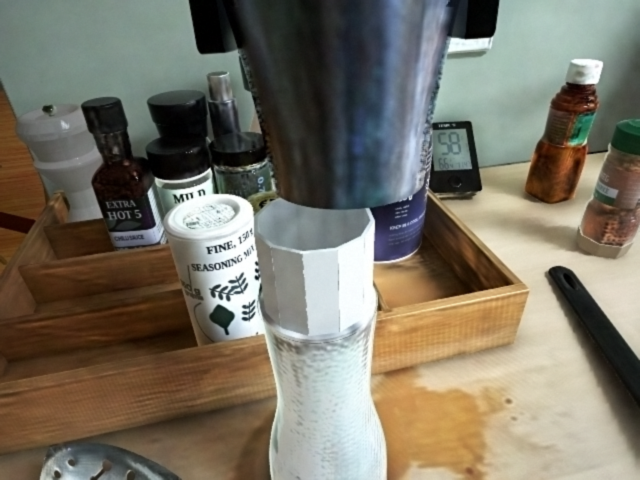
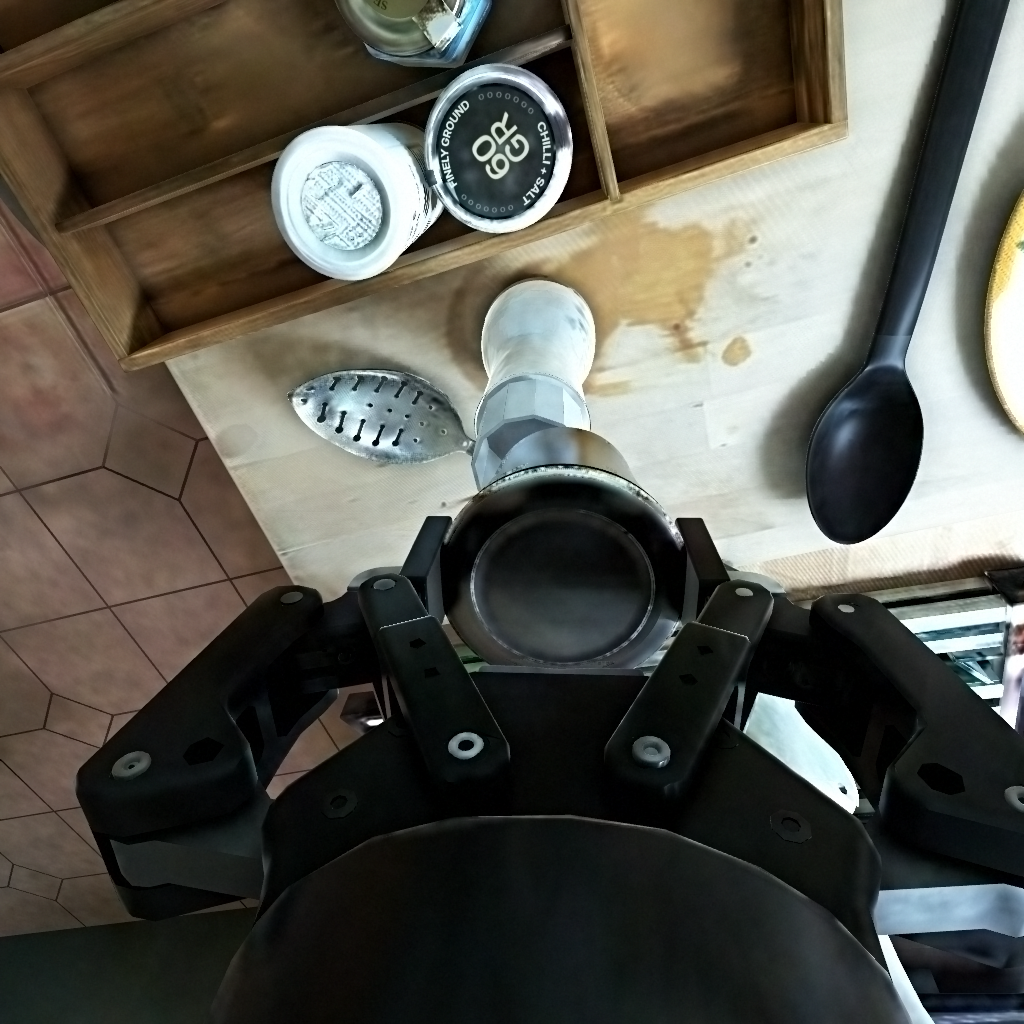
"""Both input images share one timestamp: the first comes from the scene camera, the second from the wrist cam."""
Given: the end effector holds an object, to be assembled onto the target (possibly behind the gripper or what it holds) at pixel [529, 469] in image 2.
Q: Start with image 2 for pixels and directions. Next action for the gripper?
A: Swing the object's back end 6° further from the camera, pivoting on its leading end. Move the object 12 mm to the left and 2 mm nearer to the camera. Then guide it straight on.
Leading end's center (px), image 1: (347, 180)
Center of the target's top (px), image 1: (313, 218)
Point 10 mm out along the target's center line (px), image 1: (311, 192)
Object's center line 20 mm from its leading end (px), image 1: (345, 116)
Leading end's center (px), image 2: (563, 494)
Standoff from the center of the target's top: 15 mm
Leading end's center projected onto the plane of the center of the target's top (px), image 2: (562, 473)
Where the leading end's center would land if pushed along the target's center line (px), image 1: (347, 220)
